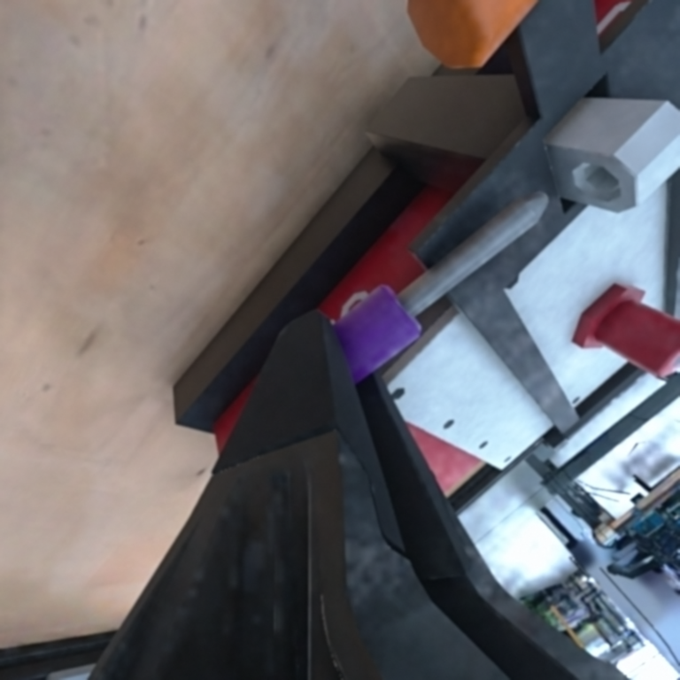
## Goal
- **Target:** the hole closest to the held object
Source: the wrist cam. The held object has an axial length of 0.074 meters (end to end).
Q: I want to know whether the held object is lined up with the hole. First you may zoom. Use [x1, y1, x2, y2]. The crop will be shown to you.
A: [360, 10, 680, 330]
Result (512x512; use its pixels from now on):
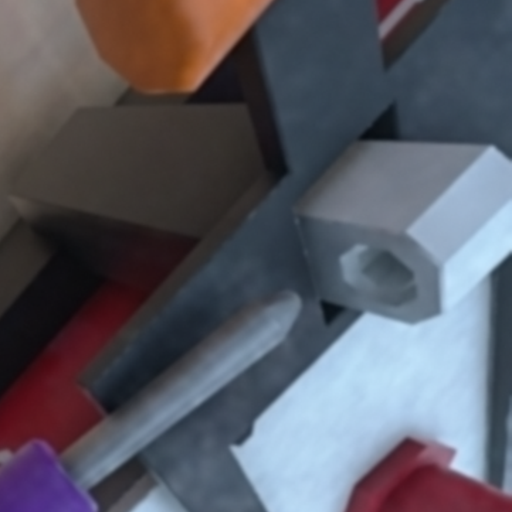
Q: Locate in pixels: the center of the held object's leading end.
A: (294, 298)
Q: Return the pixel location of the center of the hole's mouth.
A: (378, 276)
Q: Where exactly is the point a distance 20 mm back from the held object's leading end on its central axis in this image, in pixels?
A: (155, 407)
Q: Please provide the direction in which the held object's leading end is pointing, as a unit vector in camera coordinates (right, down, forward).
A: [0.75, -0.60, -0.29]
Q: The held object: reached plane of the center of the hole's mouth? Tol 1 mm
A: no
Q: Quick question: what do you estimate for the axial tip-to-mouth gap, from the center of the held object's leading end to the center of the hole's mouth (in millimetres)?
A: 11
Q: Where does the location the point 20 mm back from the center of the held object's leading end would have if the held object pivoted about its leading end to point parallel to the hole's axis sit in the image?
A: (172, 422)
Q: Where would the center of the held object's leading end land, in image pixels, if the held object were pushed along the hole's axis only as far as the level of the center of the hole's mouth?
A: (368, 224)
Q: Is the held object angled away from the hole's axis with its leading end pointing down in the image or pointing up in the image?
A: down
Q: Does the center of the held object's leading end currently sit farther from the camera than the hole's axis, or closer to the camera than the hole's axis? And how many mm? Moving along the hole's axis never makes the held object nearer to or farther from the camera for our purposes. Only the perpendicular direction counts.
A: 7 mm closer
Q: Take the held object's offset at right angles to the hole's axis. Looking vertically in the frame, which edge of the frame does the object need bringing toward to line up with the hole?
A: The bottom edge
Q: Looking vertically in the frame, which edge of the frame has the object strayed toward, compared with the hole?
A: The top edge
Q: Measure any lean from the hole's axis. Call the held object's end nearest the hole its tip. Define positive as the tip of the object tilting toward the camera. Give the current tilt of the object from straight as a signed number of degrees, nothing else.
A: 4.5
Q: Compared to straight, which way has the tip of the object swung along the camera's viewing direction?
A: Toward the camera
